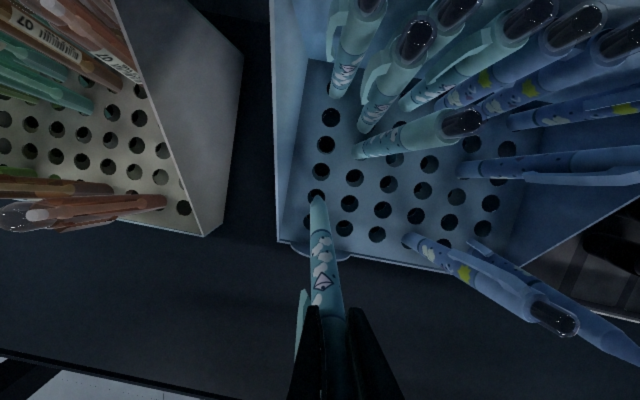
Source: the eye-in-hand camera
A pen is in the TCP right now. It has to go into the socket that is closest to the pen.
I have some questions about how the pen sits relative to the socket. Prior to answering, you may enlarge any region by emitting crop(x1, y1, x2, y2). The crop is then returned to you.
crop(240, 150, 340, 250)
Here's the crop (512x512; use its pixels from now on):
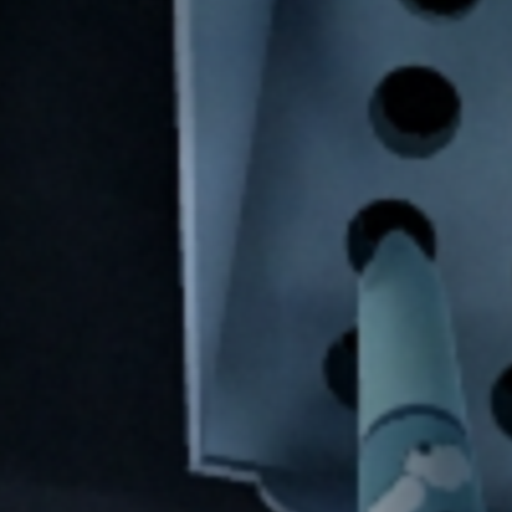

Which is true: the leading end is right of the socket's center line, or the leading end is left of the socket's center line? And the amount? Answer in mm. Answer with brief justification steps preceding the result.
Leading end at [396, 236], socket at [390, 244]
Gap along the axis ≈ 5.0 mm
Pushed straight in, it lands at [398, 229]
Its miss has a component of 8.1 px right
Scale that way ≈ 7.83 px/mm
Offset = 8.1 / 7.83 = 1.0 mm
=> Right, 1.0 mm

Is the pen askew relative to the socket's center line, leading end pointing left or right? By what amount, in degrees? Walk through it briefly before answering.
Leading end at [396, 236]
50 mm back along its center line: [415, 451]
If it were straight, that would be at [358, 335]
The difference has a component of 55.0 px right
At about 10.76 px/mm, that's 55.0 / 10.76 = 5.1 mm
Its rear end leans asin(5.1 / 50) = 6° that way, so its leading end points left
=> Left, 6°

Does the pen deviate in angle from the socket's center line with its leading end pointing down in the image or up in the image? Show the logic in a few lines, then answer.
Leading end at [396, 236]
50 mm back along its center line: [415, 451]
If it were straight, that would be at [358, 335]
The difference has a component of 120.8 px down in the image
At about 10.39 px/mm, that's 120.8 / 10.39 = 11.6 mm
Its rear end leans asin(11.6 / 50) = 13° that way, so its leading end points up in the image
=> Up

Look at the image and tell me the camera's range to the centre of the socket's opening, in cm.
19.2 cm

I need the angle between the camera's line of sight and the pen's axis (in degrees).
24°

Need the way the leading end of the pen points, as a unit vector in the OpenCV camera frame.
[-0.04, -0.42, 0.91]
